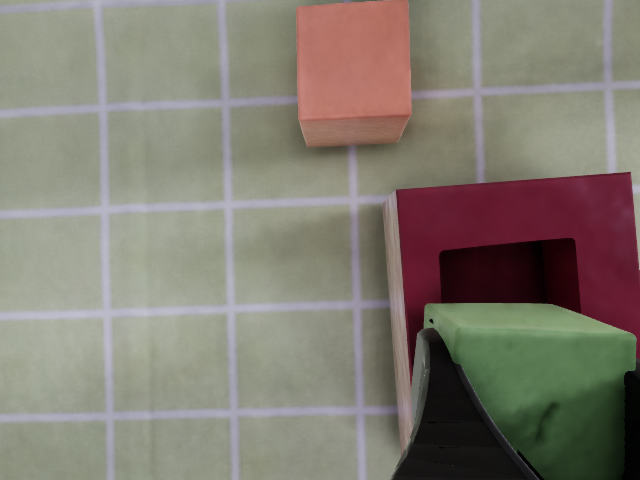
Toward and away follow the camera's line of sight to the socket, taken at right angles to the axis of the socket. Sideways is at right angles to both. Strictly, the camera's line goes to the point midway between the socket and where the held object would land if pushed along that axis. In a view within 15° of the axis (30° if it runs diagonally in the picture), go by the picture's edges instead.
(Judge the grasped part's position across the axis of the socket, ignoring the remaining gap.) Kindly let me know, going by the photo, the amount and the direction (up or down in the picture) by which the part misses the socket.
Down, 16.7 mm
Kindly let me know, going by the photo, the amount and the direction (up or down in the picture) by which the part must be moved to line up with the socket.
Up, 16.7 mm
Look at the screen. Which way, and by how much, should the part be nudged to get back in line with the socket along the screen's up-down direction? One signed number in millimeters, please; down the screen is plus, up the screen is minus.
-16.7 mm
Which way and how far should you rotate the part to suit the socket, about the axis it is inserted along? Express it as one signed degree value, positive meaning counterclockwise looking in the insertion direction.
+6°
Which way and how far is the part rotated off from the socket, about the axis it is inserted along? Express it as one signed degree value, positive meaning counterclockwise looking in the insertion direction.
-6°
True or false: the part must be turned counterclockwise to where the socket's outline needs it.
True
